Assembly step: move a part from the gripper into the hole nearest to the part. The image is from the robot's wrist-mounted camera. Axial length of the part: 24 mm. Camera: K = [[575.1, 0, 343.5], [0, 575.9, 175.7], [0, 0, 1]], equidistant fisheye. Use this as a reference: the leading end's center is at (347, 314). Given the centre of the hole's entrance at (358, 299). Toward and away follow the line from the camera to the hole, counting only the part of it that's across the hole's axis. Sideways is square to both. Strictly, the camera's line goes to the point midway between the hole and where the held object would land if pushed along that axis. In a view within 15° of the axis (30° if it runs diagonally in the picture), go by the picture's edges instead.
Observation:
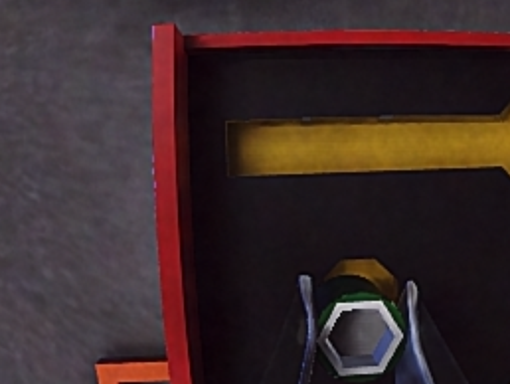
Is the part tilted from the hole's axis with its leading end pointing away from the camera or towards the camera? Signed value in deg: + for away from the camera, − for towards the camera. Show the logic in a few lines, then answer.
Leading end at (347, 314)
20 mm back along its center line: (357, 334)
If it were straight, that would be at (357, 335)
The difference has a component of 1.1 px towards the camera
At about 3.99 px/mm, that's 1.1 / 3.99 = 0.3 mm
Its tail end leans asin(0.3 / 20) = 1° that way, so its leading end points away from the camera
Final answer: 1

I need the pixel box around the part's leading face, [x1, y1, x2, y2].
[306, 274, 387, 352]

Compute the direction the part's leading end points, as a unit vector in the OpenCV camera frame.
[-0.12, 0.00, 0.99]

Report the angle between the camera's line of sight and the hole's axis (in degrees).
15

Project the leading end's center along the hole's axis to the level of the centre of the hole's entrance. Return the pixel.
(340, 300)
